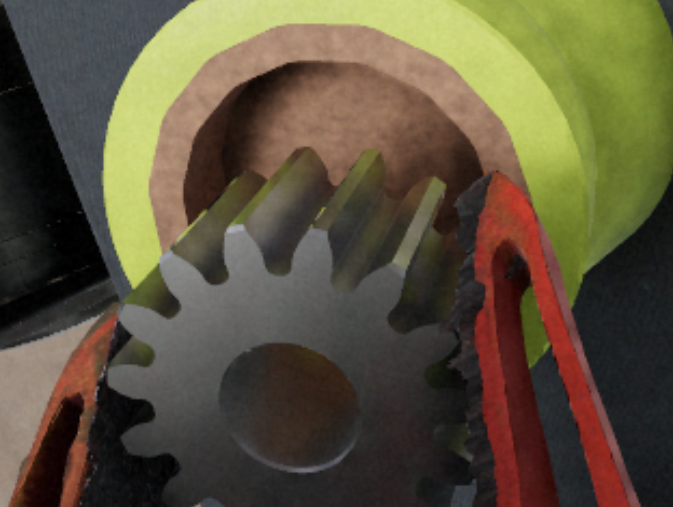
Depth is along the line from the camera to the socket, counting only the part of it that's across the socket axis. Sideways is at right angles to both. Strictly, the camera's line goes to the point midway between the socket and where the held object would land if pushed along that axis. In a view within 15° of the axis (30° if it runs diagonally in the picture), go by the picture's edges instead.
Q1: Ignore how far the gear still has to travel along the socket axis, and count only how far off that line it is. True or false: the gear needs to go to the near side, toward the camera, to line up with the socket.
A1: True
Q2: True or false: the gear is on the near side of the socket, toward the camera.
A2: False
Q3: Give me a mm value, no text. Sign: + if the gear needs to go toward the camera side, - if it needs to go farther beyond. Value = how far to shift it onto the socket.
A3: 3.9
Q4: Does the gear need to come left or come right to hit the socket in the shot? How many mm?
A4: Left, 7.2 mm
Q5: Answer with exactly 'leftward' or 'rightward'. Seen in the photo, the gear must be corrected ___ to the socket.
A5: leftward
